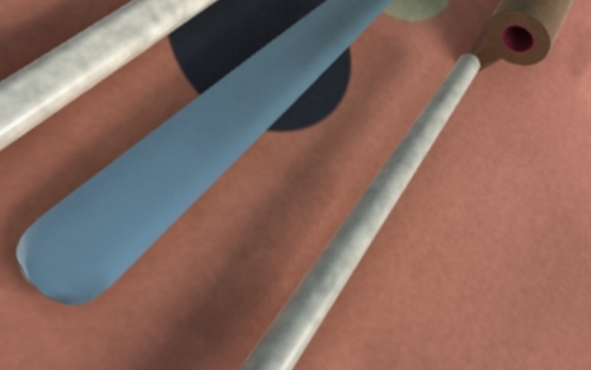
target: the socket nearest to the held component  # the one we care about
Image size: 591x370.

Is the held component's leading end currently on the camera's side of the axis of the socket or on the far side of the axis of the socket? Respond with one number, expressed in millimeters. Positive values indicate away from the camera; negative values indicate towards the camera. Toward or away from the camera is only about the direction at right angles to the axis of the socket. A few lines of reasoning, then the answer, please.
Leading end at (471, 60), socket at (517, 39)
Gap along the axis ≈ 7.5 mm
Pushed straight in, it lands at (483, 39)
Its miss has a component of 16.1 px away from the camera
Scale that way ≈ 3.63 px/mm
Offset = 16.1 / 3.63 = 4.4 mm
Final answer: 4.4
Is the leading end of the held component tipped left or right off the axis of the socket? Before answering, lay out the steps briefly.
Leading end at (471, 60)
50 mm back along its center line: (352, 238)
If it were straight, that would be at (366, 246)
The difference has a component of 15.5 px left
At about 6.09 px/mm, that's 15.5 / 6.09 = 2.5 mm
Its tail end leans asin(2.5 / 50) = 3° that way, so its leading end points right
Final answer: Right
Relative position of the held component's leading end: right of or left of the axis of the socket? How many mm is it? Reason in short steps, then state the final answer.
Leading end at (471, 60), socket at (517, 39)
Gap along the axis ≈ 7.5 mm
Pushed straight in, it lands at (483, 39)
Its miss has a component of 30.2 px left
Scale that way ≈ 4.73 px/mm
Offset = 30.2 / 4.73 = 6.4 mm
Final answer: 6.4 mm left
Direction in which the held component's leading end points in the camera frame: [0.45, -0.66, 0.60]
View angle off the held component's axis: 44°
